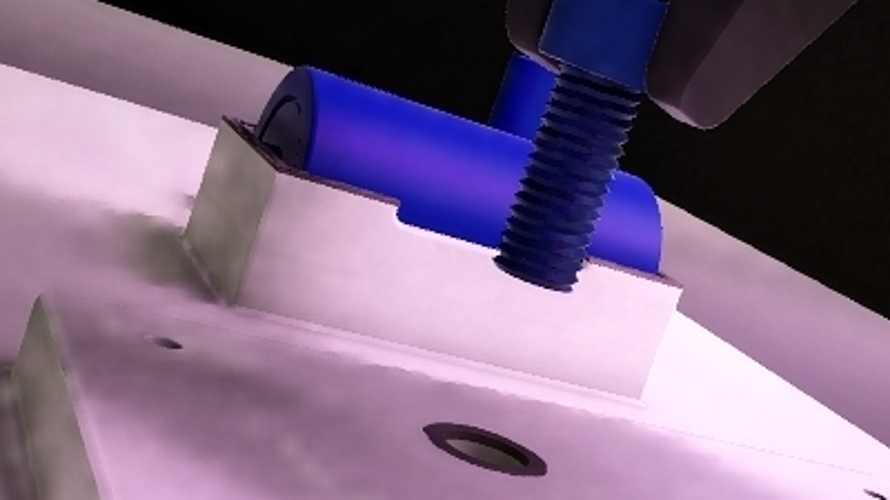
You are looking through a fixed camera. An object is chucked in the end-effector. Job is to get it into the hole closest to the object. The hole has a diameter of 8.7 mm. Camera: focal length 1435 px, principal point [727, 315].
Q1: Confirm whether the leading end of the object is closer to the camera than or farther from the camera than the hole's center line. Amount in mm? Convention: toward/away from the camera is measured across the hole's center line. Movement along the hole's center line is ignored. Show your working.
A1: Bottom at [532, 277], hole at [486, 448]
Gap along the axis ≈ 17.9 mm
Pushed straight in, it lands at [470, 449]
Its miss has a component of 6.0 px closer to the camera
Scale that way ≈ 2.8 px/mm
Offset = 6.0 / 2.8 = 2.1 mm
So: closer, 2.1 mm
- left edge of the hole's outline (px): [443, 434]
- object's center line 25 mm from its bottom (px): [621, 25]
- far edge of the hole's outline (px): [490, 437]
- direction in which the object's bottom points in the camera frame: [-0.35, 0.92, 0.16]
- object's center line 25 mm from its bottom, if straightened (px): [623, 25]
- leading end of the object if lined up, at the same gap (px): [548, 279]
